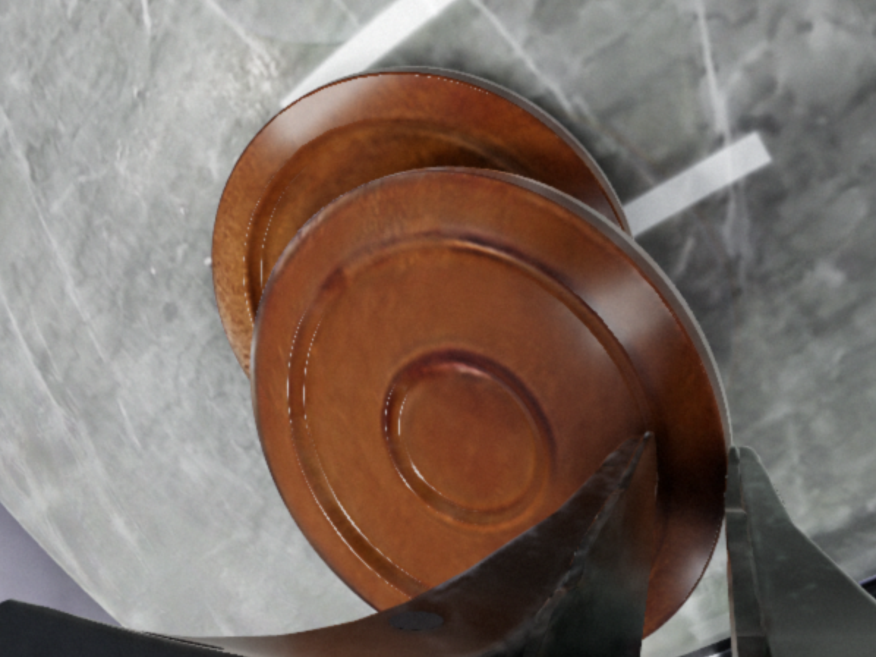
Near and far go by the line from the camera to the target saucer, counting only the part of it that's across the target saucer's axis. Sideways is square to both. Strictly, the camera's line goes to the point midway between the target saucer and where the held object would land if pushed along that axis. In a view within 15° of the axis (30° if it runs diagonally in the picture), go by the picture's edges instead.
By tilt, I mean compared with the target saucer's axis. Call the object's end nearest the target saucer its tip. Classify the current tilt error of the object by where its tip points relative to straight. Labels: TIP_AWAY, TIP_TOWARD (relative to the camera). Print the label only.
TIP_AWAY

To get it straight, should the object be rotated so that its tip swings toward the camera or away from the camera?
Toward the camera

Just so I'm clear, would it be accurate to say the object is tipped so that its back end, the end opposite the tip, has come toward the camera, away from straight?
Yes

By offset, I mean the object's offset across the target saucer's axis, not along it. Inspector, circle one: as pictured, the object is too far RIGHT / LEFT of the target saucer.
Right

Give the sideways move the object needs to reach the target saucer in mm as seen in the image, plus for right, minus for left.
-26.8 mm

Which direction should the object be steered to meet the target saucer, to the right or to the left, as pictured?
It should be steered to the left.

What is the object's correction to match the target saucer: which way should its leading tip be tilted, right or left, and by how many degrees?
Left, 16 degrees

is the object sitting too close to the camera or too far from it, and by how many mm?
too far from the camera, 3.3 mm
